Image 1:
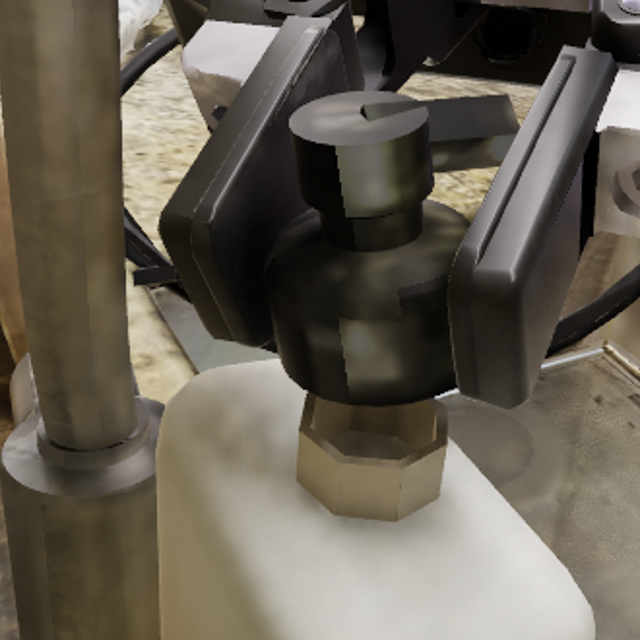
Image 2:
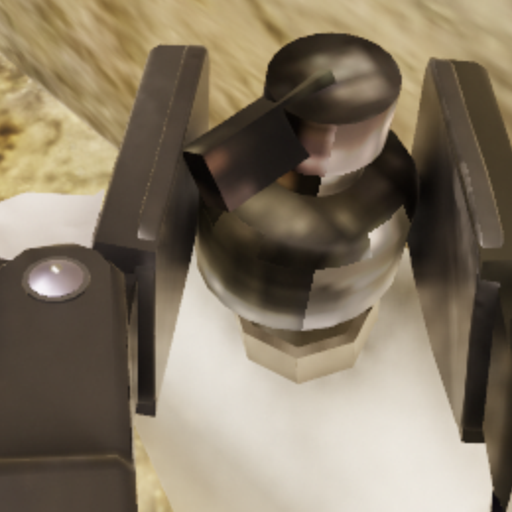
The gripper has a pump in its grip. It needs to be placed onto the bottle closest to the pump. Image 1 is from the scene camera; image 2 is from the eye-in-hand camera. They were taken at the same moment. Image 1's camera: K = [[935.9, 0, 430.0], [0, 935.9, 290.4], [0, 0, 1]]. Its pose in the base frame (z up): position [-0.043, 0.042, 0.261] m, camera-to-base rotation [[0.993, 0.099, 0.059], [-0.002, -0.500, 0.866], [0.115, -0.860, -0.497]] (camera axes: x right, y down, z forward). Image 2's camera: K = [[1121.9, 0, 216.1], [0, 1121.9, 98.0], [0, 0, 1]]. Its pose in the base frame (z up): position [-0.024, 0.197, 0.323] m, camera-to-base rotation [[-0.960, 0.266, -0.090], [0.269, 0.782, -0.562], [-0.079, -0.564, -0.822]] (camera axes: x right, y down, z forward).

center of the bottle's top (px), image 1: (375, 417)
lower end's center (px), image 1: (386, 346)
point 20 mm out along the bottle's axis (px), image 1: (390, 281)
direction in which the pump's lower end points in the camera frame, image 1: [0.07, 0.81, 0.59]
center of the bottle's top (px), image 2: (302, 286)
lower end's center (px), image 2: (297, 247)
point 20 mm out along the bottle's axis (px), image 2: (300, 212)
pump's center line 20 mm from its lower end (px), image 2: (319, 141)
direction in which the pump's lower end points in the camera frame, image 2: [-0.07, 0.68, 0.73]
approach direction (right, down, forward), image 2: [0.08, 0.56, 0.82]
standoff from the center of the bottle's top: 11 mm
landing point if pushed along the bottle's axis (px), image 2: (299, 286)
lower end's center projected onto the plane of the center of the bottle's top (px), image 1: (378, 418)
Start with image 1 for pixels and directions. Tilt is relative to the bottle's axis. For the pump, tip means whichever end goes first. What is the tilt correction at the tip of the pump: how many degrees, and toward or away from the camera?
6° toward the camera
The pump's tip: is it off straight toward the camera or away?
Away, by 6°.
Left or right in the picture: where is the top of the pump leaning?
Left
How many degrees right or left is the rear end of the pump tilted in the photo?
10° left.
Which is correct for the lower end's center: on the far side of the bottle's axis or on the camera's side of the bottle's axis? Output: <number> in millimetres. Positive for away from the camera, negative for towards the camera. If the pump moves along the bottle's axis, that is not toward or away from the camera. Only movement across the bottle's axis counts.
0
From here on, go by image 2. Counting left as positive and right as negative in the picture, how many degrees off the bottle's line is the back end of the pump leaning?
-8°
